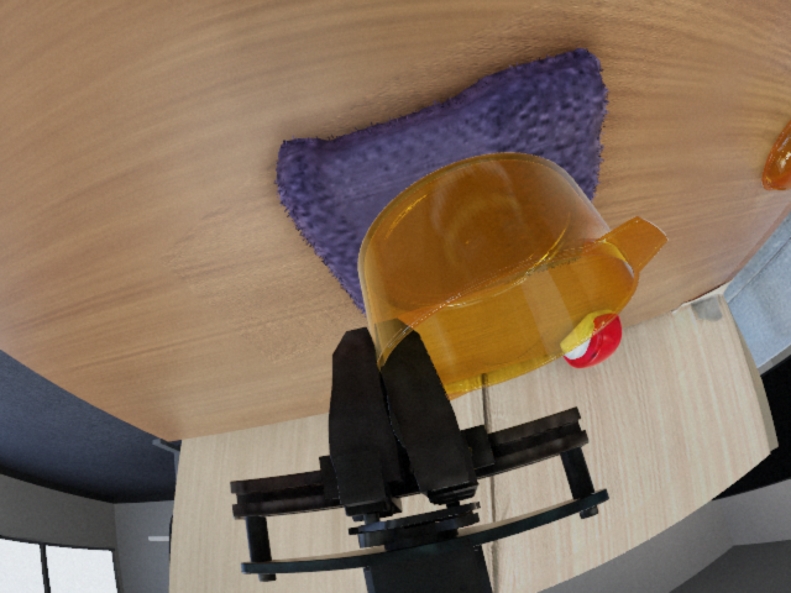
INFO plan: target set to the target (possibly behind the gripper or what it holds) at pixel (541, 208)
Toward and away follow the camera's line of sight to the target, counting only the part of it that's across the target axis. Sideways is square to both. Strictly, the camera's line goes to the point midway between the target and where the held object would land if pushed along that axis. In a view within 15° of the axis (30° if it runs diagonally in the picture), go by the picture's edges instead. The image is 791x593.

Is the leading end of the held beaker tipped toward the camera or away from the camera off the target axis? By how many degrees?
toward, 1 deg
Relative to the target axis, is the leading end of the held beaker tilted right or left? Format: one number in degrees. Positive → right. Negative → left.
+1
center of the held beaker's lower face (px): (472, 242)
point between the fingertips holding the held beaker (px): (379, 337)
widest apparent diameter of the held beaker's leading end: 229 px
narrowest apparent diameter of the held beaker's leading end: 136 px
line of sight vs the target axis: 55 deg
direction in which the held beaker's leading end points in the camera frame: [-0.24, -0.83, 0.51]
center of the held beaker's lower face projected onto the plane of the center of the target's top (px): (469, 235)
